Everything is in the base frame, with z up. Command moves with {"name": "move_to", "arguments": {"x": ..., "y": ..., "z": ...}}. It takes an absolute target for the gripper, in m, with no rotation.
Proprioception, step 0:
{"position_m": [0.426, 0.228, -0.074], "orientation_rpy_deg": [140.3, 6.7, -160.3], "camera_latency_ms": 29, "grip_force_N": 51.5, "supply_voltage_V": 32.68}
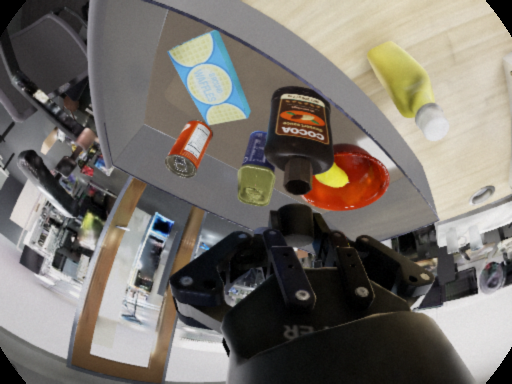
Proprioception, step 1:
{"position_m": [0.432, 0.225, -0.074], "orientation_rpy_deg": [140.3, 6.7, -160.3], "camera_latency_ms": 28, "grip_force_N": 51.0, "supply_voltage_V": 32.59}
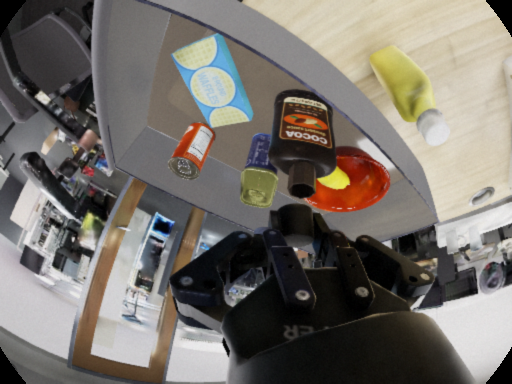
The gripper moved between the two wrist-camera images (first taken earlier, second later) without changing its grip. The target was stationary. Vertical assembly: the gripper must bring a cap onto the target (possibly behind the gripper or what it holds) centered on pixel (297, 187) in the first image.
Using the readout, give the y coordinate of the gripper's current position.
0.225 m
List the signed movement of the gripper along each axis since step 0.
[0.006, -0.003, 0.000]
